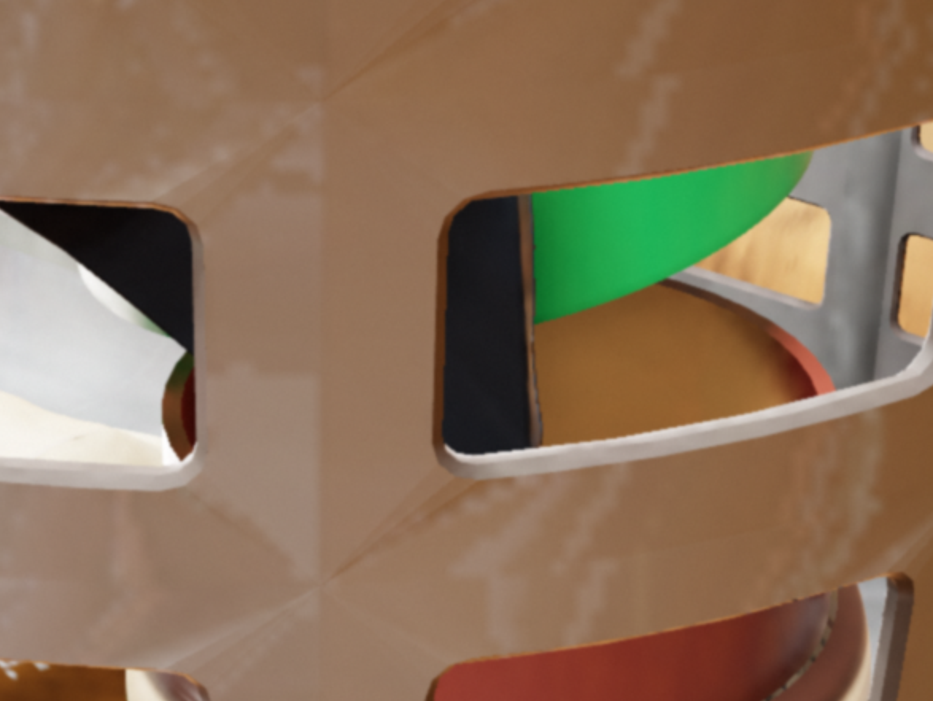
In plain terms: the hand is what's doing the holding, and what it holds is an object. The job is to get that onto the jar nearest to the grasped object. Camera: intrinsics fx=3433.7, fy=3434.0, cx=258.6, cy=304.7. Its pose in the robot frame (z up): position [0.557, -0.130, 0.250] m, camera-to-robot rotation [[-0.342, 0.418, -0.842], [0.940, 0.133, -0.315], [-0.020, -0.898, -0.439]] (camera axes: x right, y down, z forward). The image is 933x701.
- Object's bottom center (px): [442, 181]
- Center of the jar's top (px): [499, 399]
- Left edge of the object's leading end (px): [79, 238]
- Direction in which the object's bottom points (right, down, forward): [0.20, 0.89, 0.41]
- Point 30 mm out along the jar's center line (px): [503, 80]
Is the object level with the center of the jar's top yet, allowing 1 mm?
No
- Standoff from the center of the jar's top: 0.0135 m
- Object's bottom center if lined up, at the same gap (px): [500, 259]
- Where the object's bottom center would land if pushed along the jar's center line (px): [441, 315]
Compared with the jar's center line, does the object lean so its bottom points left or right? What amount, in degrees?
Right, 10.2°
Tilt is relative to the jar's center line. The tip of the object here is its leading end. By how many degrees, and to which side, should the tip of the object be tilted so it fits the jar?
10.2° to the left
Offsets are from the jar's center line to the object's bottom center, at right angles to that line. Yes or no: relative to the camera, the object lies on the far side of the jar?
Yes
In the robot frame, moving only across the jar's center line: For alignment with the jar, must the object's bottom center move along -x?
No
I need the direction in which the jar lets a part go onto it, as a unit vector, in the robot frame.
[0.00, 0.00, -1.00]
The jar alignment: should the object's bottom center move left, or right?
Right
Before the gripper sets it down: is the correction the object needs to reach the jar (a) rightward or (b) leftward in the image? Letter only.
a
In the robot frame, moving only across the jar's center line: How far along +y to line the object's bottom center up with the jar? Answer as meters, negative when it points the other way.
0.0097
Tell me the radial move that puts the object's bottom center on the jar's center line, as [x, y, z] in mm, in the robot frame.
[14.3, 9.7, 0.0]
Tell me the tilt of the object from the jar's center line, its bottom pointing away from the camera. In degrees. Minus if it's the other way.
-0.4
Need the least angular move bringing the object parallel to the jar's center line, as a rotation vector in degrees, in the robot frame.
[-10, -3, 0]
